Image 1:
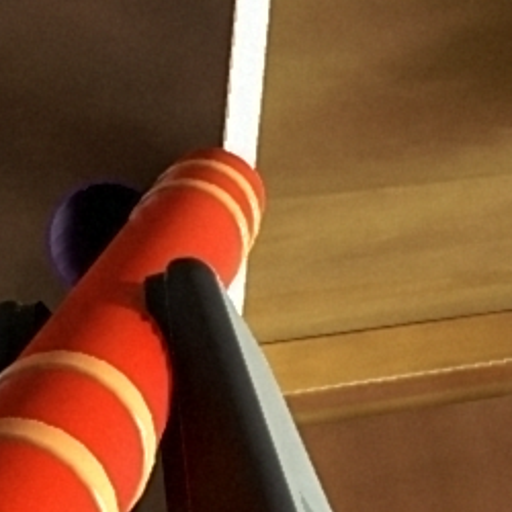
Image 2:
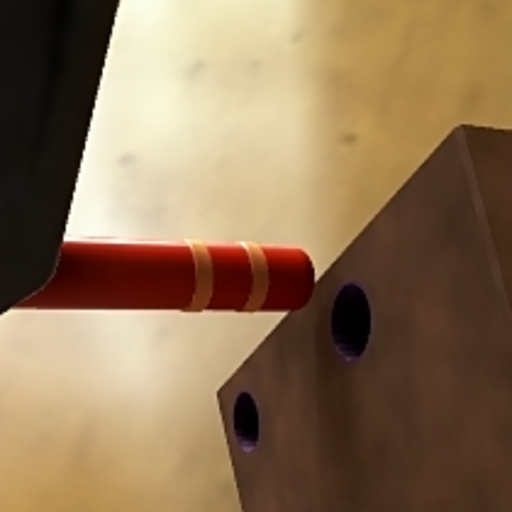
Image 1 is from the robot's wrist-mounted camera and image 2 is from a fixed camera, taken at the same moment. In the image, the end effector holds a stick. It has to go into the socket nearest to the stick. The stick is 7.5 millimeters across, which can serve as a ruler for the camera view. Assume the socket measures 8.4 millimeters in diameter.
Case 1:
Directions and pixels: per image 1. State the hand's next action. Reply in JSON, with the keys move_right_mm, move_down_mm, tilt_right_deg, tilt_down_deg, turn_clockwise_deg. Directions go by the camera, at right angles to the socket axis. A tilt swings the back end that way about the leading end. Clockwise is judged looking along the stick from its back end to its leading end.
{"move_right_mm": -7.9, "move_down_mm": 3.8, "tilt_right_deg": 1, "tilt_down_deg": -3, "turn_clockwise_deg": 0}
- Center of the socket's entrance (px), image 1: (108, 241)
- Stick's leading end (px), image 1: (215, 194)
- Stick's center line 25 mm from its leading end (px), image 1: (160, 282)
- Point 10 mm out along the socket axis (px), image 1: (84, 268)
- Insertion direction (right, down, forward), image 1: [0.10, -0.18, 0.98]
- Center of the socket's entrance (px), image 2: (350, 322)
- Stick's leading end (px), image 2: (303, 279)
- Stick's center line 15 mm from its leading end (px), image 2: (187, 276)
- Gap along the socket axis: 2.0 mm
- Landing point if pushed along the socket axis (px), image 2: (318, 280)
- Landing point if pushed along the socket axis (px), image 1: (218, 190)
